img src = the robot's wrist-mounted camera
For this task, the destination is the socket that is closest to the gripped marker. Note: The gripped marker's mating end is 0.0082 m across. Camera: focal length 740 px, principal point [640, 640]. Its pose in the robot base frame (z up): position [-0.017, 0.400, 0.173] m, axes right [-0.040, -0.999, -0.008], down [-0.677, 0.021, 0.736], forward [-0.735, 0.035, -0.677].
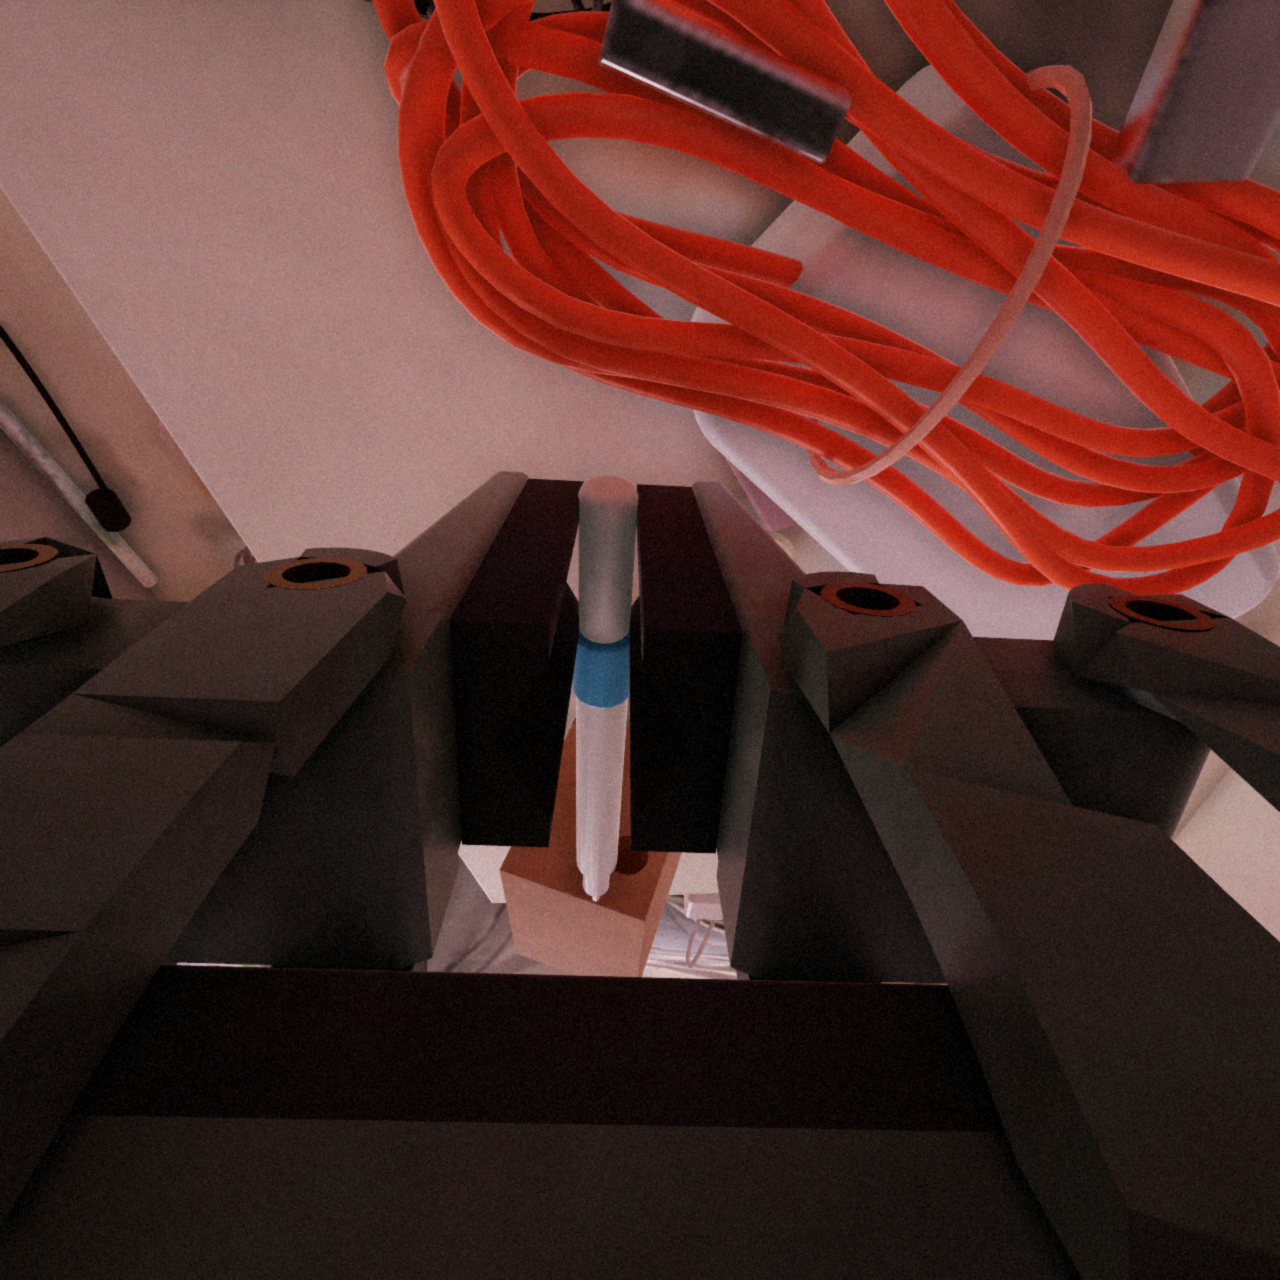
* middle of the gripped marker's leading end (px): [595, 899]
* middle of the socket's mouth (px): [627, 855]
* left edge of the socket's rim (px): [606, 854]
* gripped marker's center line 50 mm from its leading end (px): [600, 754]
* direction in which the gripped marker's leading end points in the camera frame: [-0.06, 0.73, 0.68]
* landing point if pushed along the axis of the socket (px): [595, 910]
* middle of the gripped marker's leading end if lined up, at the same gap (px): [628, 842]
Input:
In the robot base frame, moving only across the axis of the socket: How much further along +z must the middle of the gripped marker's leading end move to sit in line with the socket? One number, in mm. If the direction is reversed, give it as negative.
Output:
-13
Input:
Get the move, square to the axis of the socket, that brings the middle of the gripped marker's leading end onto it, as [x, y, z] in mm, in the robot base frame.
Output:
[-0.6, -6.9, -13.5]
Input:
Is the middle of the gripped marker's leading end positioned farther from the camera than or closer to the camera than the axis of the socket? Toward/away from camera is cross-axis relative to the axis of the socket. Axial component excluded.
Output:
closer
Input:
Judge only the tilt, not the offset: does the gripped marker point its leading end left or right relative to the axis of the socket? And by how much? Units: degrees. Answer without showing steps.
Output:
0°
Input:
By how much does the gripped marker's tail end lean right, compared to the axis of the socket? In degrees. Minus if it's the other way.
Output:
0
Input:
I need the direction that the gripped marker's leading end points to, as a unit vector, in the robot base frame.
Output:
[-0.99, 0.10, 0.08]
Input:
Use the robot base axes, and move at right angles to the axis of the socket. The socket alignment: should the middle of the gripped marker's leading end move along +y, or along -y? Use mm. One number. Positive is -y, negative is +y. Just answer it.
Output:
7
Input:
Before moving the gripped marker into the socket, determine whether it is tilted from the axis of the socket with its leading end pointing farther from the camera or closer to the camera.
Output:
closer
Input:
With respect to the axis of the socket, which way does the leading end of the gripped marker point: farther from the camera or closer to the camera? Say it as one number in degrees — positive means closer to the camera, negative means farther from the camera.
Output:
5
